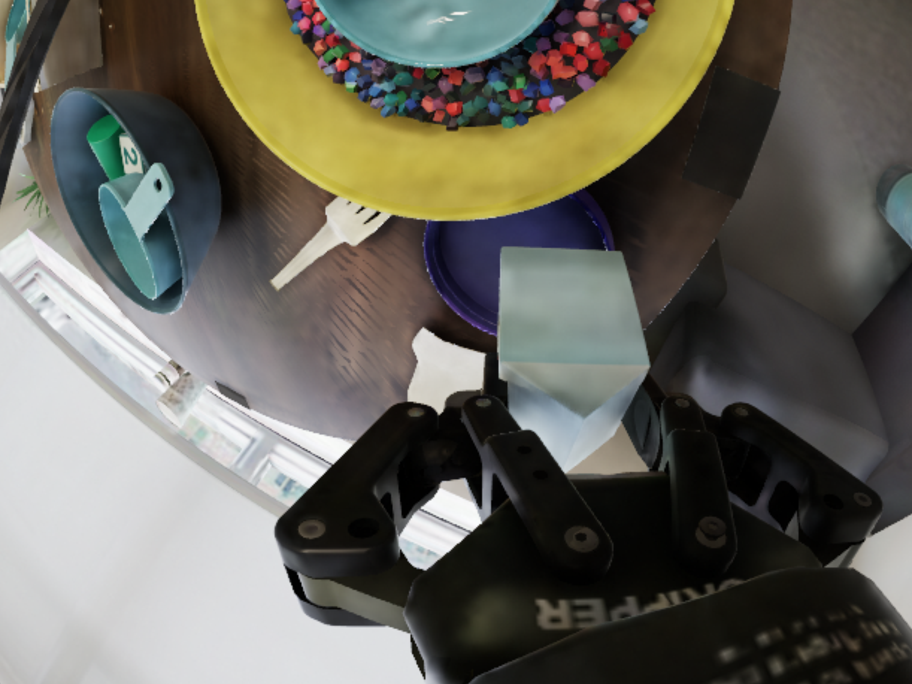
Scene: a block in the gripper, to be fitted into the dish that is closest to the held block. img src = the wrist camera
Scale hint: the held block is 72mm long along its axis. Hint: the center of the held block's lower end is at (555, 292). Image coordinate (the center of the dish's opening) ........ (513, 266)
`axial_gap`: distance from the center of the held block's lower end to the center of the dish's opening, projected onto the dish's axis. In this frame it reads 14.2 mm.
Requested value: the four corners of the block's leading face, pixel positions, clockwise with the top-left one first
(500, 243), (622, 250), (598, 331), (497, 327)
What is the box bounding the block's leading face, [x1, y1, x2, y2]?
[497, 243, 622, 331]
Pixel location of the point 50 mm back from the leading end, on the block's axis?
(561, 394)
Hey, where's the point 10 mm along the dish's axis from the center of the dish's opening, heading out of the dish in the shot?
(507, 277)
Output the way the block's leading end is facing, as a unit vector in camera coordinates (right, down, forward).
[0.07, -0.78, 0.62]
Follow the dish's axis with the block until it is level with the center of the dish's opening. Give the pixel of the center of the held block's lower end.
(561, 274)
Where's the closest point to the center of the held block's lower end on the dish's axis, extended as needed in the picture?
(504, 283)
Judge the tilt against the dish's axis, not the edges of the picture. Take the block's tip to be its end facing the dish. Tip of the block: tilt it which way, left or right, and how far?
18° to the right
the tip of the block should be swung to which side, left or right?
right
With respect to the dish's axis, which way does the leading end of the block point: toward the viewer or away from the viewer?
Toward
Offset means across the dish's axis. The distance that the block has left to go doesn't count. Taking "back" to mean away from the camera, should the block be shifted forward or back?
back
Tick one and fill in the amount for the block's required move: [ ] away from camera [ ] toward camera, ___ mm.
Away from camera, 6.7 mm
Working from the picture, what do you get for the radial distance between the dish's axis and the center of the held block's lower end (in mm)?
22.6 mm
